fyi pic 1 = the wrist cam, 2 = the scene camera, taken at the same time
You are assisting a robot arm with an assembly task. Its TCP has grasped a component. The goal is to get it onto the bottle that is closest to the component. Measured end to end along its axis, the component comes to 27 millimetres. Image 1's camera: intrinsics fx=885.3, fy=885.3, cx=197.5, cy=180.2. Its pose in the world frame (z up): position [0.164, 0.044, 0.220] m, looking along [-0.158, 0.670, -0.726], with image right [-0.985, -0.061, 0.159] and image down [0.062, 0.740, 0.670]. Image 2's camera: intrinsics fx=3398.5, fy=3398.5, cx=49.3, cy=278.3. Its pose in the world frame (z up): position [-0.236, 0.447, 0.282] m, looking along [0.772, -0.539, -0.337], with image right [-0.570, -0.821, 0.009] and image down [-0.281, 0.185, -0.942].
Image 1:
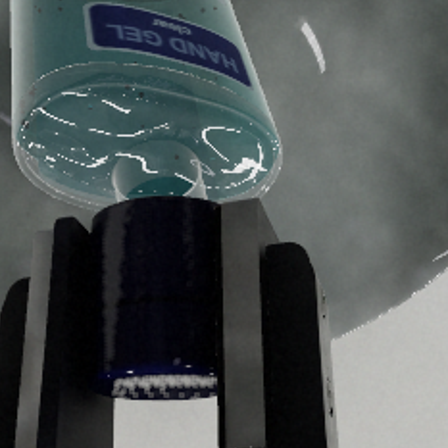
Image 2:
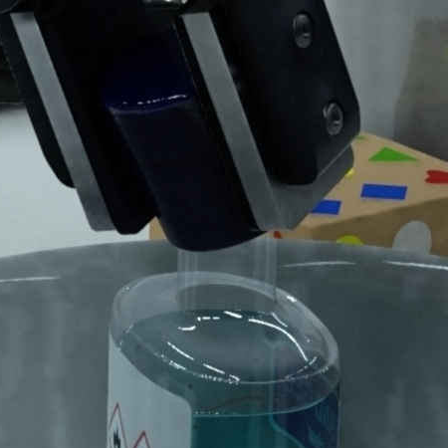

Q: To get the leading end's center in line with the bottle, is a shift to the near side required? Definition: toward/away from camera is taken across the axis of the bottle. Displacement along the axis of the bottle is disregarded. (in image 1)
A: no

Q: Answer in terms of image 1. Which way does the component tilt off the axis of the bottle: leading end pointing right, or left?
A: right

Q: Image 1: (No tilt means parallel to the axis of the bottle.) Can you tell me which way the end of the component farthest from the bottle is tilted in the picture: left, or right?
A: Left

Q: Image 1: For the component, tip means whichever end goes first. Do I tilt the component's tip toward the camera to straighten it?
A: No.

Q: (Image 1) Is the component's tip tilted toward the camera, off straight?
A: Yes.
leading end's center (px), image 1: (165, 222)
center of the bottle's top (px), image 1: (155, 174)
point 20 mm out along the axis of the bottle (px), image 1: (171, 257)
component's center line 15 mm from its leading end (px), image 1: (166, 313)
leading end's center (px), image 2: (238, 206)
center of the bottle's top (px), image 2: (224, 299)
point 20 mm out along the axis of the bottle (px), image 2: (228, 173)
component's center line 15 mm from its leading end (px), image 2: (202, 124)
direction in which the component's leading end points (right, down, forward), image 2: [0.39, 0.80, 0.46]
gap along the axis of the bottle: 14.4 mm
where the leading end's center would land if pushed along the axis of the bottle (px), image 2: (236, 295)
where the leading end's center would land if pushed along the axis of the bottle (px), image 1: (154, 164)

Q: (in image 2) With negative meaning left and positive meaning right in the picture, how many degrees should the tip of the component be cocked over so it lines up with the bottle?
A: -23°

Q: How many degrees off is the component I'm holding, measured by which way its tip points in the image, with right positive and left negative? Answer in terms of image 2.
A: 23°
